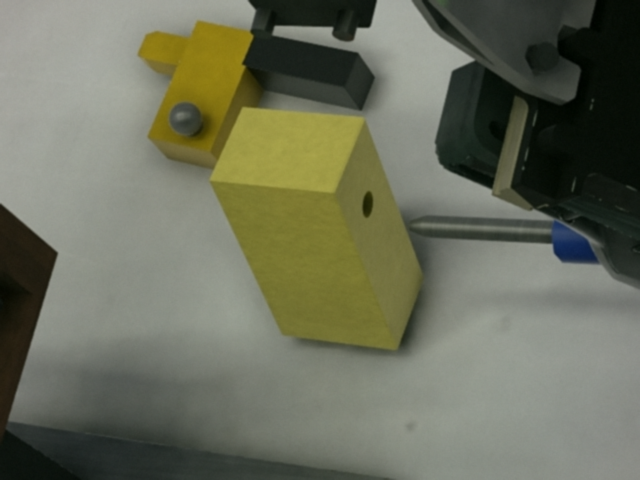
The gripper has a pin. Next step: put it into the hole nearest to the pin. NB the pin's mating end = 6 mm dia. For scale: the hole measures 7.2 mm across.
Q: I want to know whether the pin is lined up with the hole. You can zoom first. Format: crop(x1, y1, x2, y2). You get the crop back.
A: crop(320, 110, 520, 310)
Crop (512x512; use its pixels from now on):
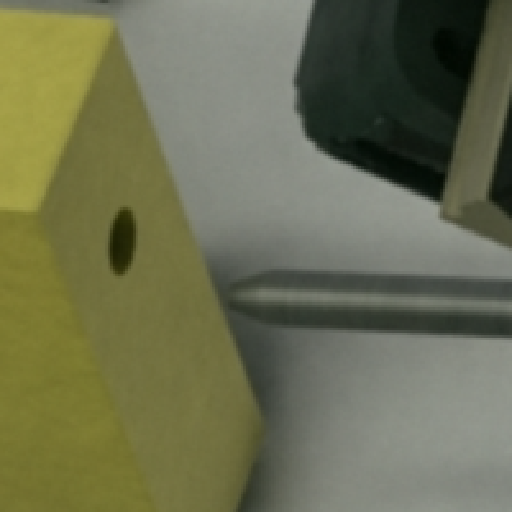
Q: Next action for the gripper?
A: Tilt the pin's back end 3 deg down in the image and 6 deg away from the camera, pivoting on its leading end. Shift the pin 4.4 mm up in the image and 2.5 mm away from the camera. Then slide it straight in.
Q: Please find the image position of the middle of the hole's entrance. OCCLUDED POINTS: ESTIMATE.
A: (122, 241)
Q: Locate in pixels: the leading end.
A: (231, 295)
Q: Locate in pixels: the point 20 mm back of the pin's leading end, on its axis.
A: (407, 304)
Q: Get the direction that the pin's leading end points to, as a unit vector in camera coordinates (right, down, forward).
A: [-0.86, -0.05, 0.50]
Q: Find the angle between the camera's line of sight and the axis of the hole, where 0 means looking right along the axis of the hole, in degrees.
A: 68
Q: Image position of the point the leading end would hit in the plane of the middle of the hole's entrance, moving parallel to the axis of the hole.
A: (108, 283)
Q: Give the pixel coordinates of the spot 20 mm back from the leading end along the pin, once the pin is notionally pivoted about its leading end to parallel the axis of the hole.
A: (415, 315)
